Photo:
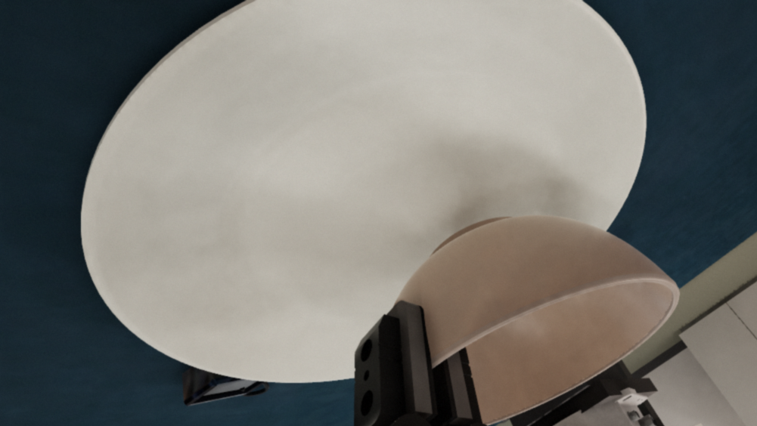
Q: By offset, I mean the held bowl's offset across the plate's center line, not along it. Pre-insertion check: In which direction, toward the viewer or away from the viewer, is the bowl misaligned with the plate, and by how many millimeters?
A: Away from the viewer, 19 mm

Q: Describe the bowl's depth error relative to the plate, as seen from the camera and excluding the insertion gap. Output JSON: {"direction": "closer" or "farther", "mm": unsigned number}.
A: {"direction": "farther", "mm": 19}

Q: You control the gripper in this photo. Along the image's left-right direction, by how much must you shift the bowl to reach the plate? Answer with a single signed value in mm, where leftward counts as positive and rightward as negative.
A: +22 mm

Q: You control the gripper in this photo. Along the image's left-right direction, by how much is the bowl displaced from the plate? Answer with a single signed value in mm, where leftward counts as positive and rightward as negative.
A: -22 mm

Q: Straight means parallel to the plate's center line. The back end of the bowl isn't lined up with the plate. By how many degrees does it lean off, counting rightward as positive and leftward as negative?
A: -1.8°

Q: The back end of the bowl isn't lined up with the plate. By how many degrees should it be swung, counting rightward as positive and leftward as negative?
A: +1.8°

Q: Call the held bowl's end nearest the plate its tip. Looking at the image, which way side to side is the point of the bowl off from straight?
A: Right
